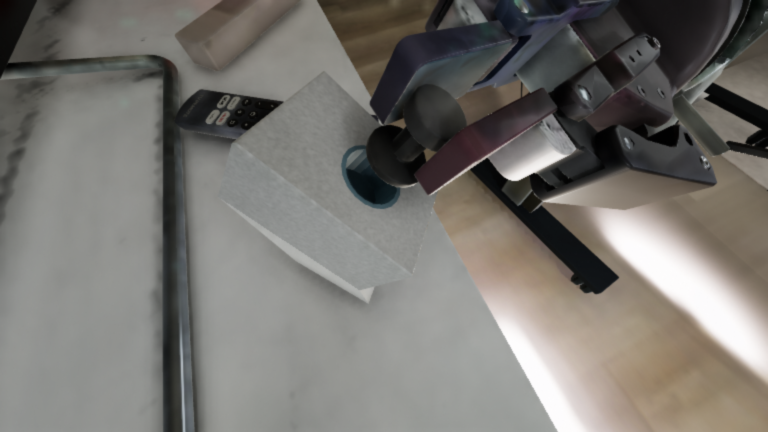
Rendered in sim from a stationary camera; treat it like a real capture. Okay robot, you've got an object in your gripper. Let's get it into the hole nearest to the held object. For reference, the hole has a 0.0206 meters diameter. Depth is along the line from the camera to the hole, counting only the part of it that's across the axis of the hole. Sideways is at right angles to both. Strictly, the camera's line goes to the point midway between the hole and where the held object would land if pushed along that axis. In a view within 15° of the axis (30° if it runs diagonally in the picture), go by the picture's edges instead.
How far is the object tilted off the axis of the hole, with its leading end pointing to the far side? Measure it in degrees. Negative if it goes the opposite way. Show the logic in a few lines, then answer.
Leading end at (394, 158)
20 mm back along its center line: (437, 116)
If it were straight, that would be at (444, 116)
The difference has a component of 5.2 px to the near side
At about 1.89 px/mm, that's 5.2 / 1.89 = 2.8 mm
Its rear end leans asin(2.8 / 20) = 8° that way, so its leading end points to the far side
So: 8
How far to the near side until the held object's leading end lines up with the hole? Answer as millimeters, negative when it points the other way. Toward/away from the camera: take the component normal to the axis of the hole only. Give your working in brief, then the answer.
Leading end at (394, 158), hole at (373, 176)
Gap along the axis ≈ 12.1 mm
Pushed straight in, it lands at (372, 177)
Its miss has a component of 1.0 px to the near side
Scale that way ≈ 2.05 px/mm
Offset = 1.0 / 2.05 = 0.5 mm
So: -0.5
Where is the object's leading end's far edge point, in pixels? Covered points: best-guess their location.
(411, 144)
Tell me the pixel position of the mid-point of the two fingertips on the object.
(415, 126)
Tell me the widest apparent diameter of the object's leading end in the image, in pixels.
66 px
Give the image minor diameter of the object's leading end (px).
48 px
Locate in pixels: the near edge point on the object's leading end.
(374, 175)
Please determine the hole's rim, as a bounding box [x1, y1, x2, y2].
[345, 149, 397, 204]
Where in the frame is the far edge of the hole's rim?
(388, 163)
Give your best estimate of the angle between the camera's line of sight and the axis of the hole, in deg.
46°
